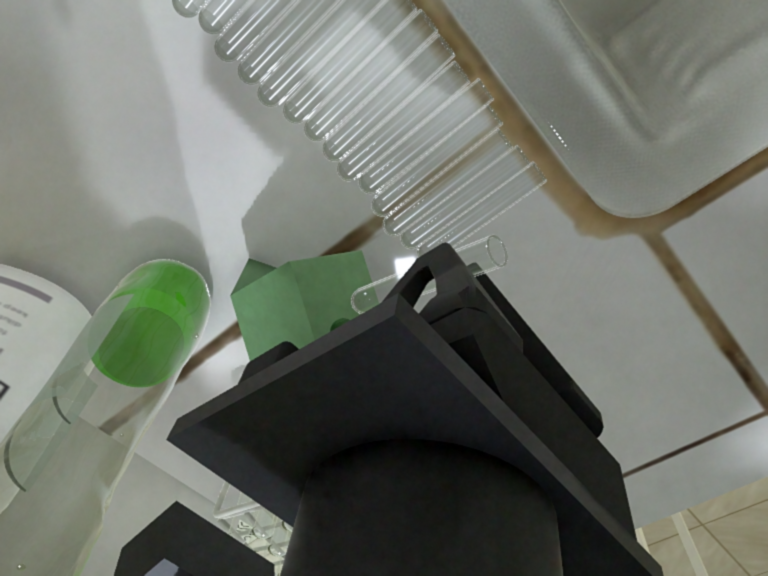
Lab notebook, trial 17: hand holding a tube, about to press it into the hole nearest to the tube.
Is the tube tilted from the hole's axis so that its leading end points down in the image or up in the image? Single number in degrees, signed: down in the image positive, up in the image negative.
-1
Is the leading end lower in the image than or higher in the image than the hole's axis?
higher
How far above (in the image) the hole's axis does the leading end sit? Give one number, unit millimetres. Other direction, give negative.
12
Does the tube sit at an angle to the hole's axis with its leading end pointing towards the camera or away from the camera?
towards
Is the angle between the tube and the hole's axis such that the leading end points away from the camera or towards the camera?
towards
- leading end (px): [355, 304]
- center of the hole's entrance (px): [346, 337]
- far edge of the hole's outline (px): [360, 331]
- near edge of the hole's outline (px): [331, 343]
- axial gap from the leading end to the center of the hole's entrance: 10 mm
